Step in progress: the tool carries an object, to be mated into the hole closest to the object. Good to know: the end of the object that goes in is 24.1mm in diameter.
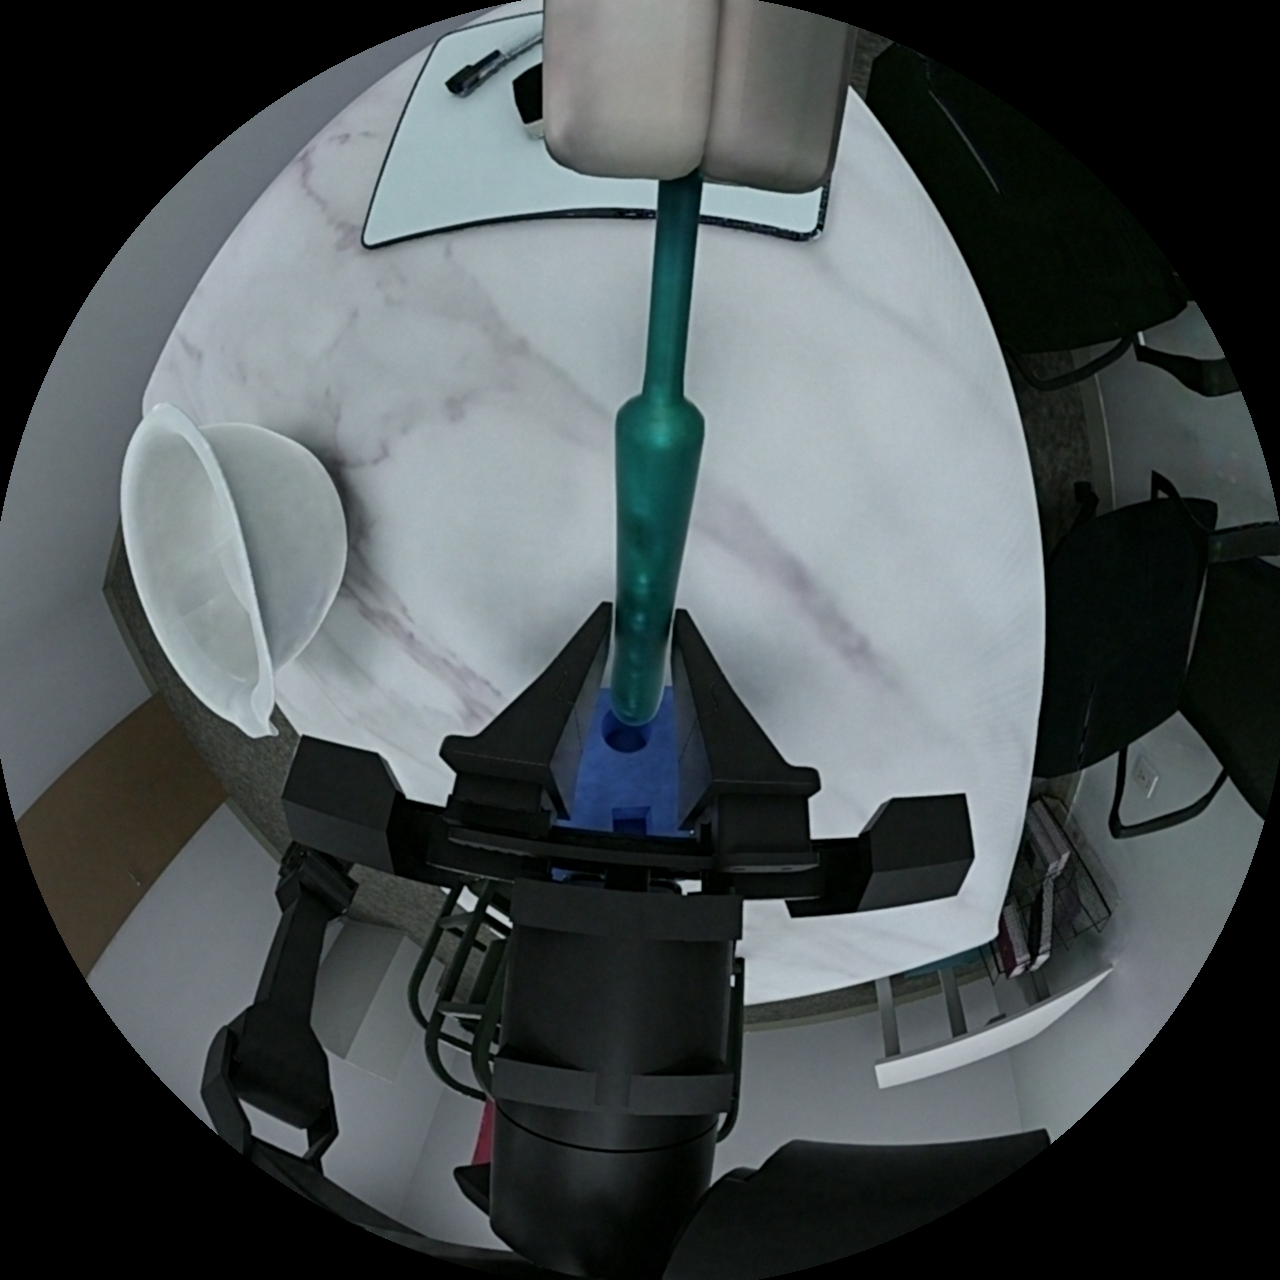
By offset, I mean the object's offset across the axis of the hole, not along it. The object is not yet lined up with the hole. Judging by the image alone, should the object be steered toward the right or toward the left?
Toward the left

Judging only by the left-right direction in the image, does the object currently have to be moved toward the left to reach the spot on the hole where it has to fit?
Yes

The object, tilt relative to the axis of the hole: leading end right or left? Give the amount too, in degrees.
1 degree right

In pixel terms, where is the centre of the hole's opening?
[626, 728]

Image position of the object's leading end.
[634, 705]

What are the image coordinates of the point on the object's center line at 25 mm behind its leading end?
[636, 682]

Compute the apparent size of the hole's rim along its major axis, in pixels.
52

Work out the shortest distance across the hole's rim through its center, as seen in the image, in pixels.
48

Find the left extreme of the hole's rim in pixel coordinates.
[600, 725]

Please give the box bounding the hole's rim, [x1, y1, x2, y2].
[600, 704, 652, 752]

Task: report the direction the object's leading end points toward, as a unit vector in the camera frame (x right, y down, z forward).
[-0.05, 0.54, 0.84]

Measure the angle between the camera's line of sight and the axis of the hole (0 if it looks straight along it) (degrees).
21

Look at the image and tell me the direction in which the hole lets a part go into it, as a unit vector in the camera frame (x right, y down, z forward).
[-0.06, 0.54, 0.84]

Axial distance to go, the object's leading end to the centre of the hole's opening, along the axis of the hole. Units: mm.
22.0 mm

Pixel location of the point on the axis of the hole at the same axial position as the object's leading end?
[628, 711]

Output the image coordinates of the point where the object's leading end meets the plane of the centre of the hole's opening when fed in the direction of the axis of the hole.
[632, 722]

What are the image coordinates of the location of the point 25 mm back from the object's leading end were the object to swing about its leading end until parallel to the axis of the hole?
[637, 682]
